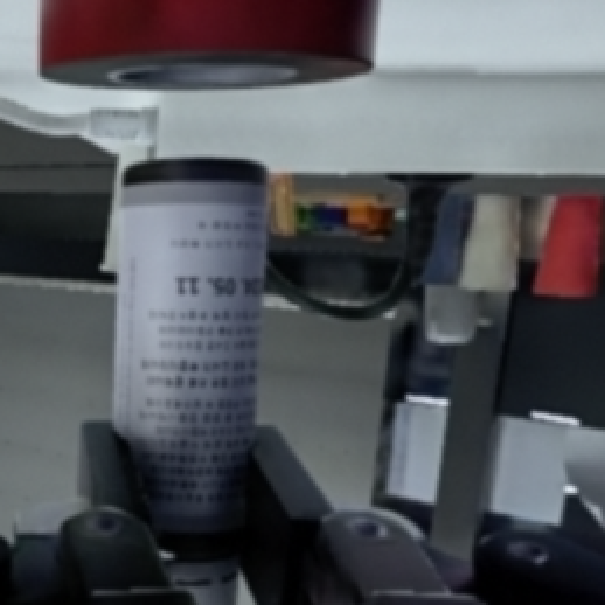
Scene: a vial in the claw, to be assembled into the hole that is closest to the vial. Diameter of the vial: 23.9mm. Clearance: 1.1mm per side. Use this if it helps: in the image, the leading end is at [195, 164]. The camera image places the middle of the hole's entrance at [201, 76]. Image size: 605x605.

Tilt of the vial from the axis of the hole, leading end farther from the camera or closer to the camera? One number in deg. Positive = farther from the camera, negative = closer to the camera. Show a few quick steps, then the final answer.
Leading end at [195, 164]
50 mm back along its center line: [181, 464]
If it were straight, that would be at [177, 457]
The difference has a component of 7.4 px closer to the camera
At about 1.6 px/mm, that's 7.4 / 1.6 = 4.6 mm
Its rear end leans asin(4.6 / 50) = 5° that way, so its leading end points farther from the camera
Answer: +5
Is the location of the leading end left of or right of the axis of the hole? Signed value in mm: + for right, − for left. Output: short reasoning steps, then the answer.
Leading end at [195, 164], hole at [201, 76]
Gap along the axis ≈ 13.5 mm
Pushed straight in, it lands at [200, 76]
Its miss has a component of 0.8 px left
Scale that way ≈ 6.4 px/mm
Offset = 0.8 / 6.4 = 0.1 mm
Answer: -0.1
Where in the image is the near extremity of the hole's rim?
[201, 66]
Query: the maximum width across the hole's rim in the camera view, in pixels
172 px
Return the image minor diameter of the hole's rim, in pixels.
18 px
